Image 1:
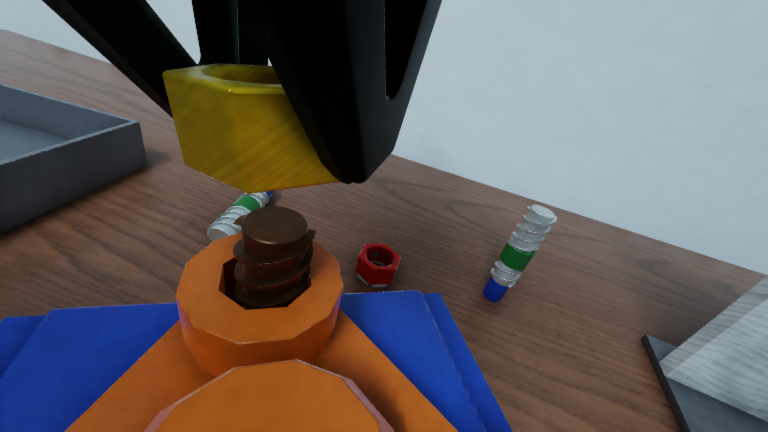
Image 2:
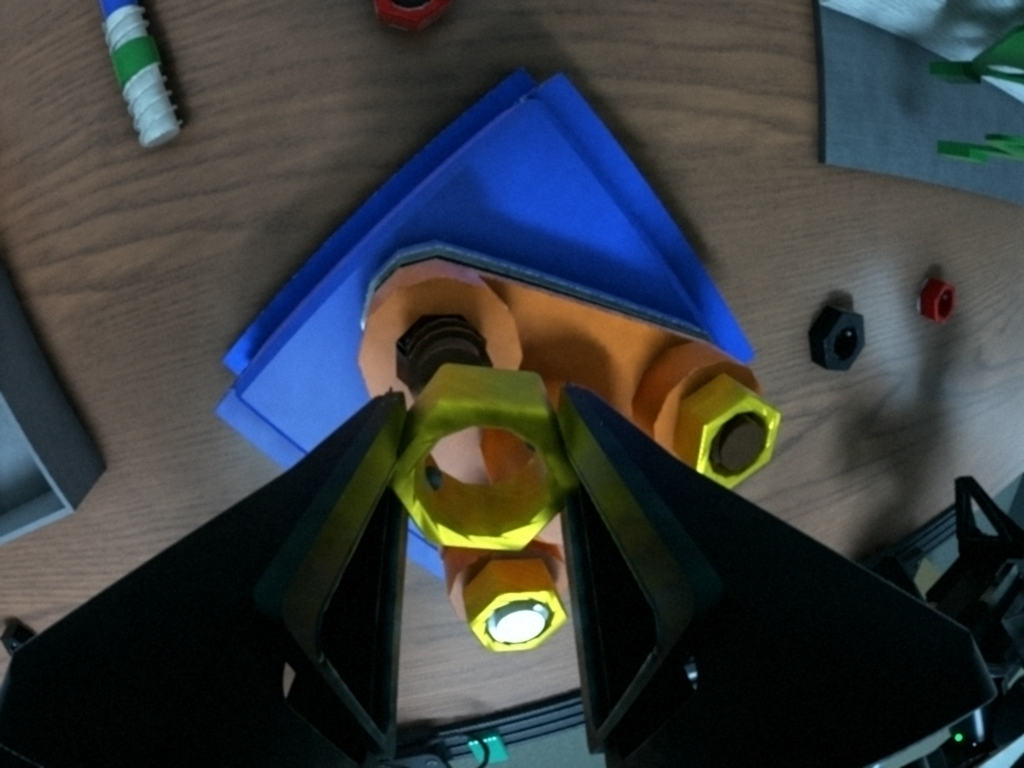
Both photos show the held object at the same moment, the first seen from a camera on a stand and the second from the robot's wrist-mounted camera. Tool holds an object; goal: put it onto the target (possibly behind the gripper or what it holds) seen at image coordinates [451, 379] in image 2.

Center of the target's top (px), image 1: (276, 222)
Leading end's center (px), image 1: (281, 159)
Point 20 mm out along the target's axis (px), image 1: (280, 149)
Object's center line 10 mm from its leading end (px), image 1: (277, 108)
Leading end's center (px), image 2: (482, 437)
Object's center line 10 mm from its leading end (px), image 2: (482, 465)
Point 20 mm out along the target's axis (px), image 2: (461, 420)
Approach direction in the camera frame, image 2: [-0.21, -0.39, 0.90]
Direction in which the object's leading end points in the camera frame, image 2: [-0.06, -0.41, 0.91]
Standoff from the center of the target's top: 20.4 mm
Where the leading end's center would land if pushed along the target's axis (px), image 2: (468, 394)
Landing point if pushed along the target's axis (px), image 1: (277, 236)
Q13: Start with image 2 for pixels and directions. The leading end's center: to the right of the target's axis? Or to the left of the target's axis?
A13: Right
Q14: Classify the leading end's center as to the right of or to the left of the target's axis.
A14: Right
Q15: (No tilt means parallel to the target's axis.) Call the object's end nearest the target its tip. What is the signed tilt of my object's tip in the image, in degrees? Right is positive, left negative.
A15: 9°
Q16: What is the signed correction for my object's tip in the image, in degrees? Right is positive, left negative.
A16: -9°
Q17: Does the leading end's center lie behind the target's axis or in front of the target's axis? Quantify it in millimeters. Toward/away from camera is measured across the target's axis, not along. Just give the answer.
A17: 4.7 mm behind
